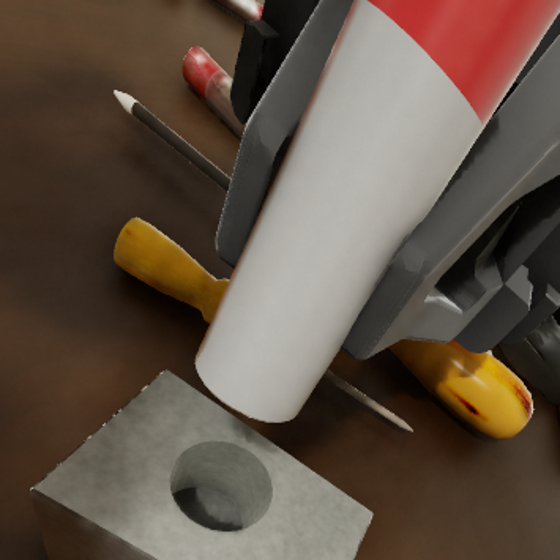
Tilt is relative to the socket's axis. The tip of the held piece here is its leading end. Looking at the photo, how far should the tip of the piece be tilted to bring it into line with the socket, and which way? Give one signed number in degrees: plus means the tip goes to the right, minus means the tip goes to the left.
2°

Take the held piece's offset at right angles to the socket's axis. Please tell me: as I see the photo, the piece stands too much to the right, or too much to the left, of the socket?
Too much to the left

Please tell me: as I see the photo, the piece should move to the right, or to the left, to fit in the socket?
To the right

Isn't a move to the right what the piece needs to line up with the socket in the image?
Yes

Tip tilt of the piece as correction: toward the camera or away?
As correction, the tip should be tilted 21° away from the camera.

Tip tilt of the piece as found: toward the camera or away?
As found, the tip is tilted 21° toward the camera.
